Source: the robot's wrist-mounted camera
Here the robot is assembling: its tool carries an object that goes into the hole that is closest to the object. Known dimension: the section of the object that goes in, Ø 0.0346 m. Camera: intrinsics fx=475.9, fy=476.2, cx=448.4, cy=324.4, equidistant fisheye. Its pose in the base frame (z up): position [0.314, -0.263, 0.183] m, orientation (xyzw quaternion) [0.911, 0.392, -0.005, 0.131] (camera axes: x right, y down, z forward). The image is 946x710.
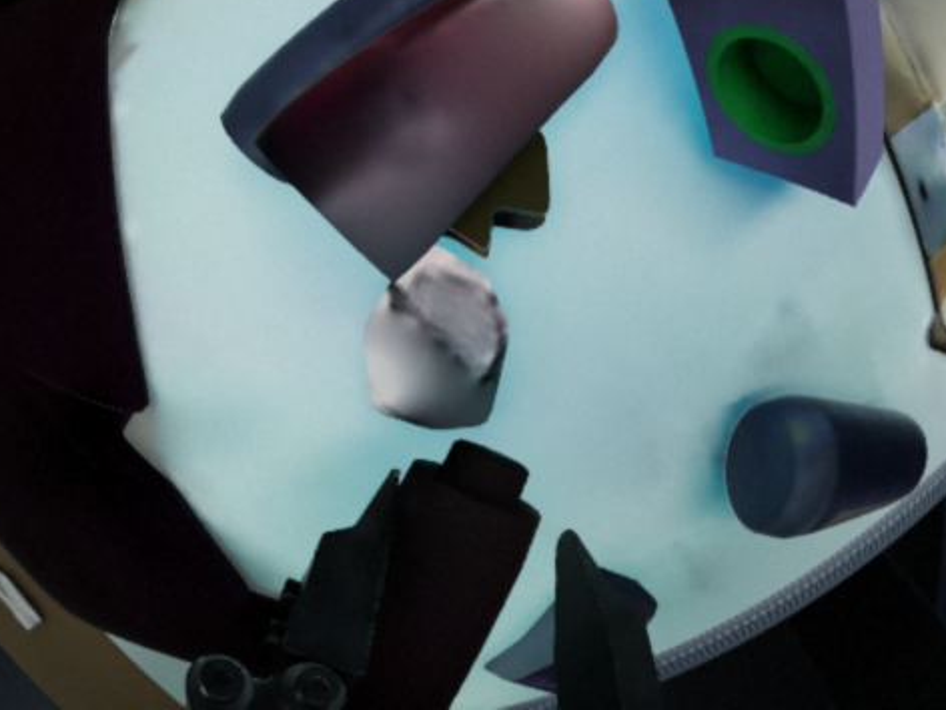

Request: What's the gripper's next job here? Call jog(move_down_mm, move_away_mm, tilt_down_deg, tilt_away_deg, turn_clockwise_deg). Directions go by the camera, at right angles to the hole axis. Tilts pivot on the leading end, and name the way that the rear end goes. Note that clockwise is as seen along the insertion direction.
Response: jog(-10.7, -4.4, -23, 0, 0)
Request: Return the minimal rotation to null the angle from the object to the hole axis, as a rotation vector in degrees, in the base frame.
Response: [6, -6, -21]
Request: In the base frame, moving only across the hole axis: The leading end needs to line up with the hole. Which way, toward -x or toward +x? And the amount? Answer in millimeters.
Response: 11.5 mm -x
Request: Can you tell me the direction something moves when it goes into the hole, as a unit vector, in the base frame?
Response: [0.00, 0.96, -0.27]
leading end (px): [493, 453]
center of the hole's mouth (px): [768, 92]
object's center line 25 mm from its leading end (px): [449, 548]
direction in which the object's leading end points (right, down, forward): [0.40, -0.91, 0.10]
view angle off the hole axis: 41.7°
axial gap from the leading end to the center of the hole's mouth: 127.3 mm
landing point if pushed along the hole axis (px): [788, 124]
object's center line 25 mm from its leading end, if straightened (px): [415, 525]
